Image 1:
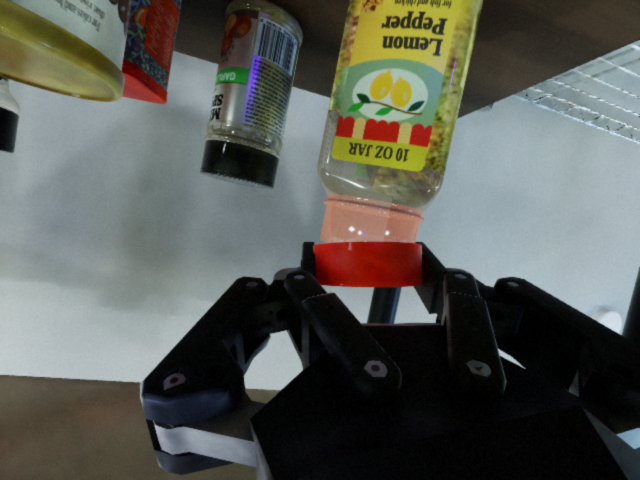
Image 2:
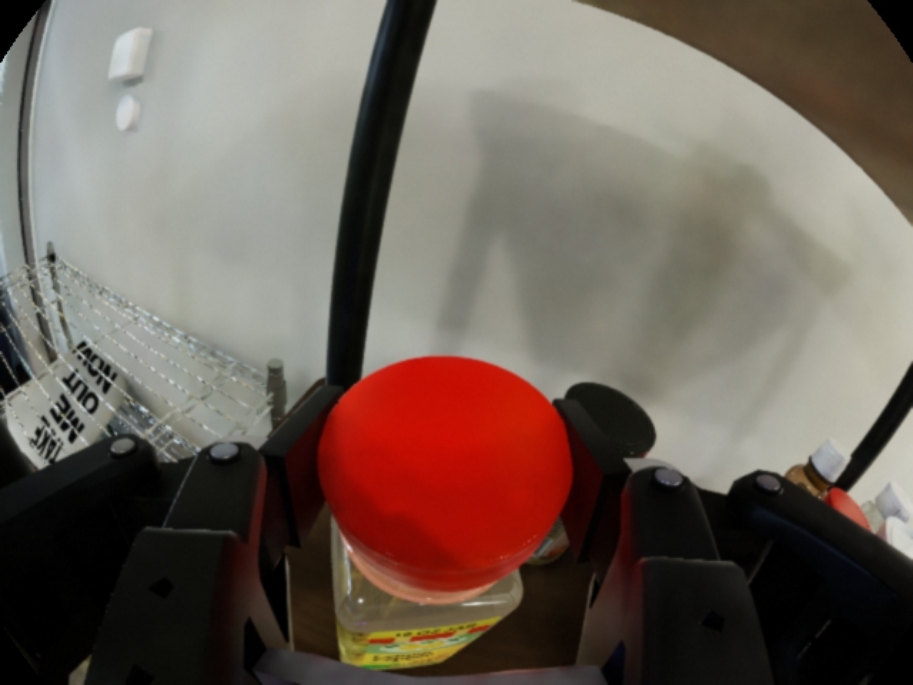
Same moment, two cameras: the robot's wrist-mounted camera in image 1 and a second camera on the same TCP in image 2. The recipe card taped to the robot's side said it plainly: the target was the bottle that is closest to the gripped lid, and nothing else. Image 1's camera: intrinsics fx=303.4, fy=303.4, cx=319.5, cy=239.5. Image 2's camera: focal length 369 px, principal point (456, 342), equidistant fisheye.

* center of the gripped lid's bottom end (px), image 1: (365, 245)
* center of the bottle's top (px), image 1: (372, 213)
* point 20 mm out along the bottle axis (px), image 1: (364, 250)
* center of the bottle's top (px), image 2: (431, 517)
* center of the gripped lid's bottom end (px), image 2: (444, 485)
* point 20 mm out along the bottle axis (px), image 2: (447, 476)
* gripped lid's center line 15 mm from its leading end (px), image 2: (446, 453)
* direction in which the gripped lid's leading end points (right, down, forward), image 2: [-0.05, 0.77, 0.64]
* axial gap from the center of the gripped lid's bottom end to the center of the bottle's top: 17.3 mm
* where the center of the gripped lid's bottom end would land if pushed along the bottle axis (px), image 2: (430, 519)
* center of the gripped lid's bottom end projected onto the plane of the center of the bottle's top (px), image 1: (372, 213)

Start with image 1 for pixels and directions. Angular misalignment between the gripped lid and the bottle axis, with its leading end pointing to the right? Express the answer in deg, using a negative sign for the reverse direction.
-12

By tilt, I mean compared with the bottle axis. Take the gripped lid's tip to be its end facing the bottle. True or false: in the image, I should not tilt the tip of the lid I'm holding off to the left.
True

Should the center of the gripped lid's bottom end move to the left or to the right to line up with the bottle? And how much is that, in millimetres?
0.2 mm left

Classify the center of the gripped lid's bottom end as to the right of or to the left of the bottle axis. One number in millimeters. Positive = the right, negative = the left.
0.2

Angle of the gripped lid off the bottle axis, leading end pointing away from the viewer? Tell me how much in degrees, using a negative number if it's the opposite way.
7

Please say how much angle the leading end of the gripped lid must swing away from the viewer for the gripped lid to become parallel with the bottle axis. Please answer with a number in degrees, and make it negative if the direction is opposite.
-7

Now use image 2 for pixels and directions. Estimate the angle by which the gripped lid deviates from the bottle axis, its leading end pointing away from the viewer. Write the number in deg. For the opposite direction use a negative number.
11

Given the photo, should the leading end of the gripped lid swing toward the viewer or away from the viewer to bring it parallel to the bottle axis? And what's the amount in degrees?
11° toward
